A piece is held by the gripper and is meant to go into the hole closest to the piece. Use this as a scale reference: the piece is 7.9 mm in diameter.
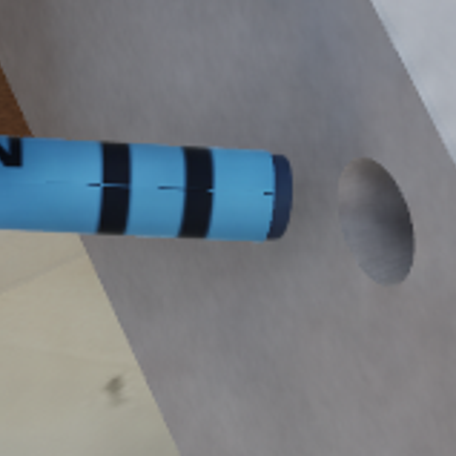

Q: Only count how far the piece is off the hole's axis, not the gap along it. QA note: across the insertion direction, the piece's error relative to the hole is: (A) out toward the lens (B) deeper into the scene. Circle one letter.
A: B
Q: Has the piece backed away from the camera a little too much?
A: Yes
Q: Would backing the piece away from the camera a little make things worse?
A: Yes
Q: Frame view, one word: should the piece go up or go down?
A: down
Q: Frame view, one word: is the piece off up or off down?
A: up
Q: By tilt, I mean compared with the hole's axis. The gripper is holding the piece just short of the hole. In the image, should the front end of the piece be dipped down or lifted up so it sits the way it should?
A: up
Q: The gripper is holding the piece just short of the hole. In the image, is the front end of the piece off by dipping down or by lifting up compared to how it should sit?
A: down
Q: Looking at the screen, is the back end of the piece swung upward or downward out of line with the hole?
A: upward
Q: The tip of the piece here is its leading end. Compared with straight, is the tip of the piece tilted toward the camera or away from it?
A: The tip is tilted 15° toward the camera.
